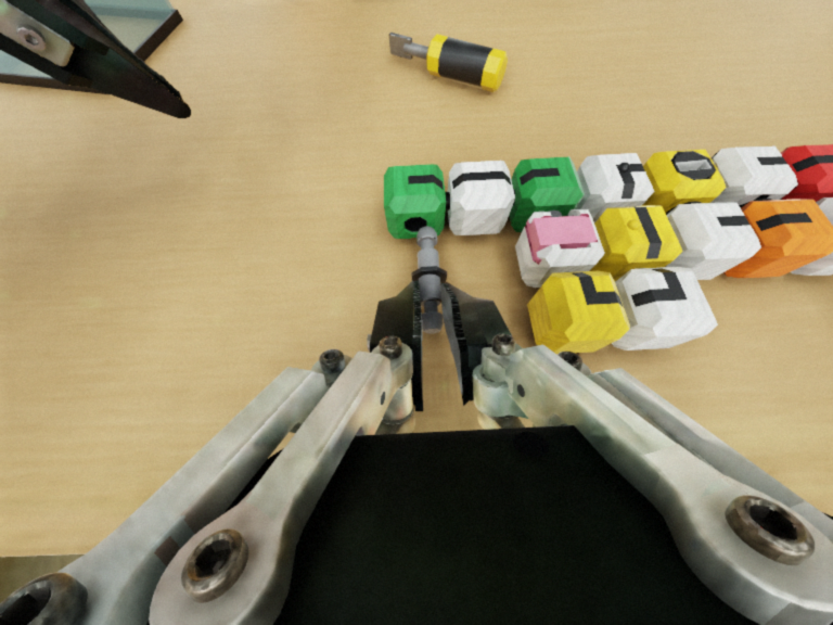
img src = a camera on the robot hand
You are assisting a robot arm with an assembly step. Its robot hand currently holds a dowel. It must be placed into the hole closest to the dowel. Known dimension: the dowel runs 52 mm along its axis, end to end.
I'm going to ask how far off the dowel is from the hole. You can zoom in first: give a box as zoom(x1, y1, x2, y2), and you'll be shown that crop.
zoom(360, 190, 470, 300)
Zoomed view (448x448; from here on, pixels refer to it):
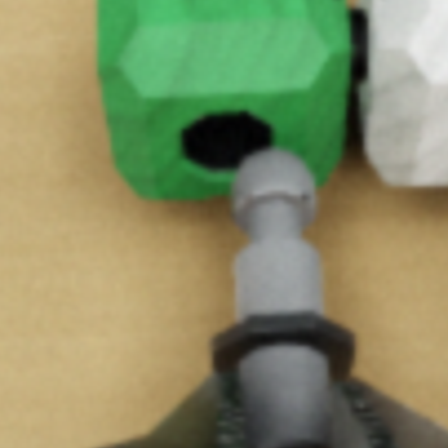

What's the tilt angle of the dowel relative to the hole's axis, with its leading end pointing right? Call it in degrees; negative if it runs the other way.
0
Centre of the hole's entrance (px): [227, 146]
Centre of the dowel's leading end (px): [271, 167]
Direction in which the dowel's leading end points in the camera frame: [-0.03, -0.93, 0.38]
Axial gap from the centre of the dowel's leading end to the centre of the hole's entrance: 0.0013 m
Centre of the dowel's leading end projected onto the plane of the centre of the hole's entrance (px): [271, 158]
